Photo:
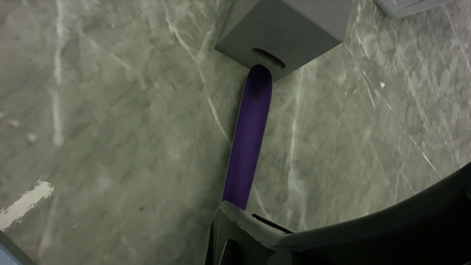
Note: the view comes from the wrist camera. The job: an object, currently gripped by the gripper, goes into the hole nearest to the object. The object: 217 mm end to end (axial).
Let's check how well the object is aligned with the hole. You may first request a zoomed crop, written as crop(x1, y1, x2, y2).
crop(220, 20, 360, 160)
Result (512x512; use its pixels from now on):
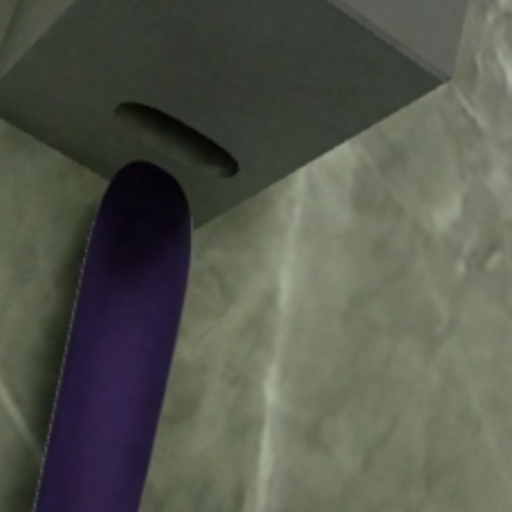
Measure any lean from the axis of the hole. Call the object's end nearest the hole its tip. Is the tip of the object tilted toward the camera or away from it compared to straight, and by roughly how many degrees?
Away from the camera, 6°
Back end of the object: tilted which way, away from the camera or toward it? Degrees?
Toward the camera, 6°
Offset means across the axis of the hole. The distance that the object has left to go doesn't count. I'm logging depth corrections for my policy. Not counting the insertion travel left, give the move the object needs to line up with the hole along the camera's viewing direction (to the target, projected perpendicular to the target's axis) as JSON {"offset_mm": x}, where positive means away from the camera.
{"offset_mm": -2.6}
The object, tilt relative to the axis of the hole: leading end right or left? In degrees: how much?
left, 4°
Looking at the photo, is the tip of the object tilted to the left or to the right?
To the left.
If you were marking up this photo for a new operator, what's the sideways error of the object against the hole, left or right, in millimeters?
Left, 1.6 mm
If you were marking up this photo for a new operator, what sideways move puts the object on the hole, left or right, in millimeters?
Right, 1.6 mm
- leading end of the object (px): [157, 170]
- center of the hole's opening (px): [177, 141]
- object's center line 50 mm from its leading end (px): [95, 452]
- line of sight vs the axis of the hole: 55°
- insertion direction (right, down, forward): [0.29, -0.89, 0.35]
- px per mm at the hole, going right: 6.4
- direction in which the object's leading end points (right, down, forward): [0.21, -0.87, 0.45]
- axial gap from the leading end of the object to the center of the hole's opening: 4.6 mm
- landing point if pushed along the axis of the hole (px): [164, 147]
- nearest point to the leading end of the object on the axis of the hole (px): [170, 164]
